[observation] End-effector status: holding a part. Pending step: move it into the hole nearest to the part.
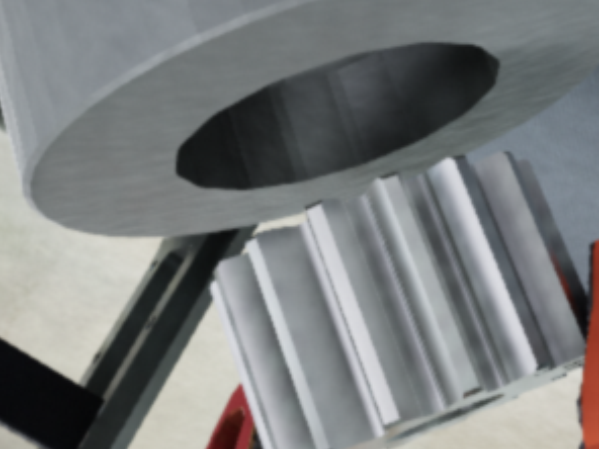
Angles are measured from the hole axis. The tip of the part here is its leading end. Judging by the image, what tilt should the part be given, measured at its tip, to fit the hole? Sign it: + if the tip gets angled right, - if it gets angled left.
2°
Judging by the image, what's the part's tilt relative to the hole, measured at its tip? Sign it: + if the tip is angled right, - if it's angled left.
-2°
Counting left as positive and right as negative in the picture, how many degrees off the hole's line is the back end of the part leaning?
-2°
